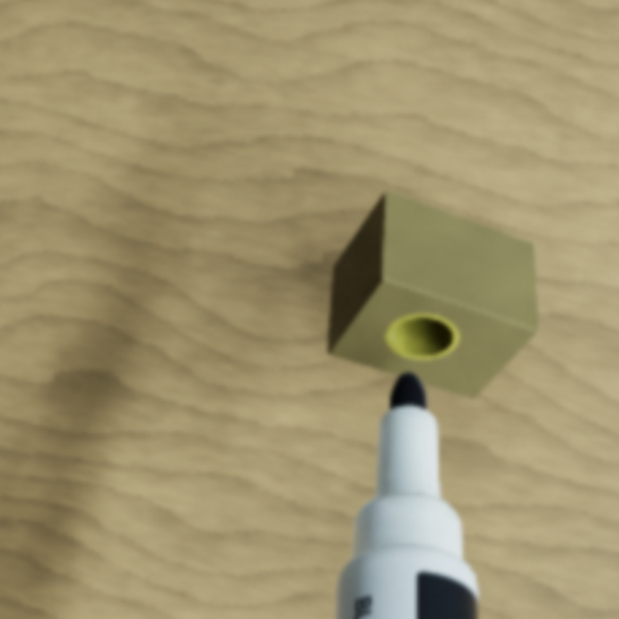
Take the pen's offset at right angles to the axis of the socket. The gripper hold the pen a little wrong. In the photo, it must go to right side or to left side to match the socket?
Right side
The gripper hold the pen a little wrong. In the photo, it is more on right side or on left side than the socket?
Left side
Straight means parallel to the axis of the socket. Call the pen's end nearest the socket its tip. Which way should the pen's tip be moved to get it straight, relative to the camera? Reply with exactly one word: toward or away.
toward
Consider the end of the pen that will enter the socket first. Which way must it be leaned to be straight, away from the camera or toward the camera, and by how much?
Toward the camera, 3.2°
